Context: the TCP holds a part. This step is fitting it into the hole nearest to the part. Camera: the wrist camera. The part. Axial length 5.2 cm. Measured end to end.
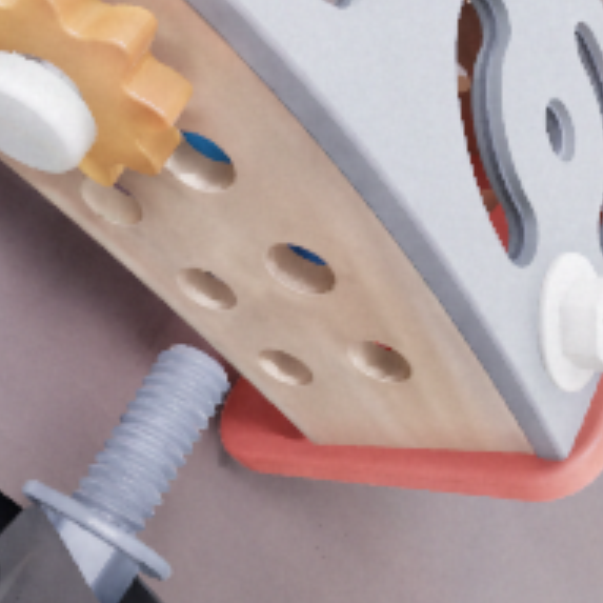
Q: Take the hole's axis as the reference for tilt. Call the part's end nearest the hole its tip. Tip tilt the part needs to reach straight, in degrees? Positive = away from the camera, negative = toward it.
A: +3.7°
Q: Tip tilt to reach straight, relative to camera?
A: 3.7° away from the camera.
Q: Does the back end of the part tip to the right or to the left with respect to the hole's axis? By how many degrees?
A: left, 2.7°
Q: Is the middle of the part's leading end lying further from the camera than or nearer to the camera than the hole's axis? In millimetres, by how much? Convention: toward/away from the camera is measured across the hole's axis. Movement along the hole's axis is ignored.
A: nearer, 3.0 mm
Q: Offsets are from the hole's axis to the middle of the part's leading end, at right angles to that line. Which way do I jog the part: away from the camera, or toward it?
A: away
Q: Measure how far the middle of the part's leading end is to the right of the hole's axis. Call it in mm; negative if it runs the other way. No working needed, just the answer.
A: -9.8
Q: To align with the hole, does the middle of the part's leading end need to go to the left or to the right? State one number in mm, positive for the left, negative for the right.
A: -9.8
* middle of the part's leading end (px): (201, 364)
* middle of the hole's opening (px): (299, 270)
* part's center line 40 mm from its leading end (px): (98, 532)
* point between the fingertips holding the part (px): (63, 559)
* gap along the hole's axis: 33.8 mm
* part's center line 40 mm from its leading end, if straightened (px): (107, 536)
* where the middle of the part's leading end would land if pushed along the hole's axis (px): (264, 243)
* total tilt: 4.6°
